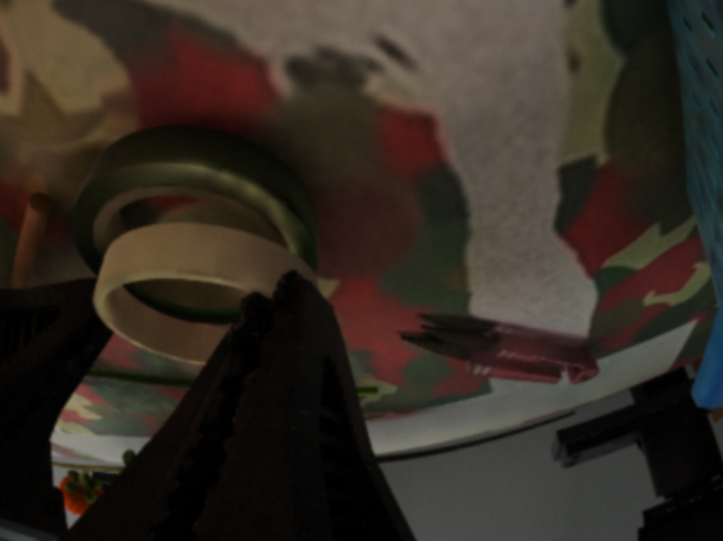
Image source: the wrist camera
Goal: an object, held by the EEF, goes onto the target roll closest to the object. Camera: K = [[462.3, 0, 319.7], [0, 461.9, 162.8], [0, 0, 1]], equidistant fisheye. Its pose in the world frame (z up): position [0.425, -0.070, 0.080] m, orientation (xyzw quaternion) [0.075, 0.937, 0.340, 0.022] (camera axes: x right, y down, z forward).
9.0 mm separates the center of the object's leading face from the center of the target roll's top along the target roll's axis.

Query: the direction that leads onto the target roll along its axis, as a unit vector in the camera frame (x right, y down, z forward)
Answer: [-0.01, -0.64, 0.77]
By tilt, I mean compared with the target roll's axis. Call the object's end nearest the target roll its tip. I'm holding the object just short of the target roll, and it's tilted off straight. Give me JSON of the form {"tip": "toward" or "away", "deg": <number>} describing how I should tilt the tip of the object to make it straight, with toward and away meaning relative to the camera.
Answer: {"tip": "away", "deg": 6}
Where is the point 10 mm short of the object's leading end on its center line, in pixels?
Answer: (204, 327)
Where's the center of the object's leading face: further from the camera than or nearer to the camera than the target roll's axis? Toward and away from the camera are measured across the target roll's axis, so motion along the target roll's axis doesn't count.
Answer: Nearer
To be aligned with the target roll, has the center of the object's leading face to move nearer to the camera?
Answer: No
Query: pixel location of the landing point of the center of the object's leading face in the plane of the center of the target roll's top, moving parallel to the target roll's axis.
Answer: (215, 257)
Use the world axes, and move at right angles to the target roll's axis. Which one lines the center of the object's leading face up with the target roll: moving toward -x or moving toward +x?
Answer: +x
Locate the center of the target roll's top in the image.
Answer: (190, 260)
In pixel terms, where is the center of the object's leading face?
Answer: (210, 287)
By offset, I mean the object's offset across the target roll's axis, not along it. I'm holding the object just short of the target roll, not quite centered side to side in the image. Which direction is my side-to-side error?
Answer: Rightward.
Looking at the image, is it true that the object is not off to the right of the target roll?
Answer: No
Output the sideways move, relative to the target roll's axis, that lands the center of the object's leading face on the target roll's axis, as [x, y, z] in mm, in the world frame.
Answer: [6.8, 0.6, 0.0]
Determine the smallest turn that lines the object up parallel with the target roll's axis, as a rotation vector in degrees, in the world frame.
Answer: [6, -1, 0]
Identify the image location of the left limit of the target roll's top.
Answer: (69, 230)
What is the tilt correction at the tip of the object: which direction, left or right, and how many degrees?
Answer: Right, 2°
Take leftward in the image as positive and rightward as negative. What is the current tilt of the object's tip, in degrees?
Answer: 2°
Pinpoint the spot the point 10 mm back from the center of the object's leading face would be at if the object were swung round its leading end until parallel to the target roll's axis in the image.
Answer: (203, 325)
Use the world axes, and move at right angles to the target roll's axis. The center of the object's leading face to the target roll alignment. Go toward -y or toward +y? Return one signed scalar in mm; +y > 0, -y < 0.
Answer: +1
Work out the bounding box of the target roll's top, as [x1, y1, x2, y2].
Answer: [69, 162, 319, 325]
